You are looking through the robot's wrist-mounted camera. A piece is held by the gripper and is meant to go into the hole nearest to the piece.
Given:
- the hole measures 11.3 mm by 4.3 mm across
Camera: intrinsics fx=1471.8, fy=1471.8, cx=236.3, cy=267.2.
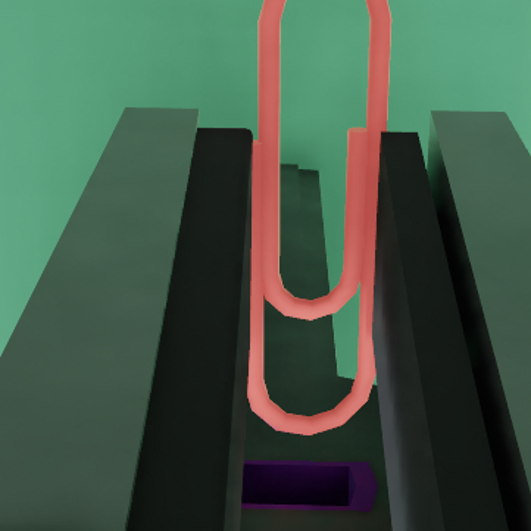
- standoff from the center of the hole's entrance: 3.4 mm
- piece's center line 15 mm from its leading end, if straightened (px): (311, 195)
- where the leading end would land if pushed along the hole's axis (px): (309, 484)

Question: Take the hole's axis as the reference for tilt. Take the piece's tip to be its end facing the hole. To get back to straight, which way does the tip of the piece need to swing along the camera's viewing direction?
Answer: Away from the camera

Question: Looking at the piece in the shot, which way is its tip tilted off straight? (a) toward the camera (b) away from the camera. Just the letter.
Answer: a
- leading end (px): (309, 435)

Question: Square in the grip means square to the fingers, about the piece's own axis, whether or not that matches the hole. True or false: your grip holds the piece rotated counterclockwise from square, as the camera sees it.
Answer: True
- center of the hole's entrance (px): (260, 483)
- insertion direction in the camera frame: [0.01, 0.91, 0.41]
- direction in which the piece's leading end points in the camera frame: [0.00, 0.95, 0.32]

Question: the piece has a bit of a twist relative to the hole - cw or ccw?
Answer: ccw

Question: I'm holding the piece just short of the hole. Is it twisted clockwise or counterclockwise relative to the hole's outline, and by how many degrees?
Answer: Counterclockwise, 15 degrees.

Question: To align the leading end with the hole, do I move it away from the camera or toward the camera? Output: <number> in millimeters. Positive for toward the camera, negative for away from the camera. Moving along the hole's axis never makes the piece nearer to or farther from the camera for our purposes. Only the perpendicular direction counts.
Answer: -0.1
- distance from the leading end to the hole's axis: 2.9 mm
